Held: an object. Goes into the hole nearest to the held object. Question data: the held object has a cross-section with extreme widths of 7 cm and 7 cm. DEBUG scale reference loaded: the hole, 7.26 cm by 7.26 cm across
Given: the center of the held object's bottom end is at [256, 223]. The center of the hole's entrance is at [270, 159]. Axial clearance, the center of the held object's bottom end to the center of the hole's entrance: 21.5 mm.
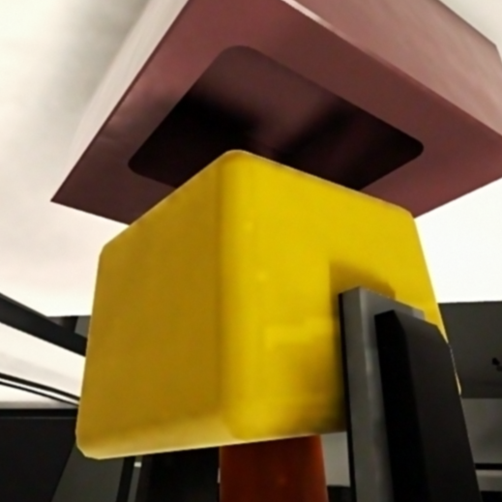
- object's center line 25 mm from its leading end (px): [261, 308]
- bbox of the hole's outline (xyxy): [121, 36, 432, 229]
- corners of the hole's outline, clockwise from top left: [233, 36], [432, 148], [291, 229], [121, 168]
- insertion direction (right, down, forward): [0.03, -0.79, 0.61]
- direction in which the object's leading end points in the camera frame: [-0.09, -0.83, 0.55]
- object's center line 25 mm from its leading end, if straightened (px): [250, 307]
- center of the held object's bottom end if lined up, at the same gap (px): [267, 218]
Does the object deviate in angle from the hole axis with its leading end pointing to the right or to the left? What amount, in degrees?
7° left
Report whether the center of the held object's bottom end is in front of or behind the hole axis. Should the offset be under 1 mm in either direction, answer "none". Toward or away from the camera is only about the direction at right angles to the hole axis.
behind
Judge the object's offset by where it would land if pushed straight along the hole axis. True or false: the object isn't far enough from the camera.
False
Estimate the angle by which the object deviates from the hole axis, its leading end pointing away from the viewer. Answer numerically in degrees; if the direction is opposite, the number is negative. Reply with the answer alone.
-4
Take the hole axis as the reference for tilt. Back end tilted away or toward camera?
away
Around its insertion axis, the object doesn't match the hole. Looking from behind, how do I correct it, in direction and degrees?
Counter-clockwise by 5°
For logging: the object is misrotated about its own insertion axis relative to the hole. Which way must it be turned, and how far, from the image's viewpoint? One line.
counterclockwise 5 degrees
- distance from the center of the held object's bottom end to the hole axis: 5 mm
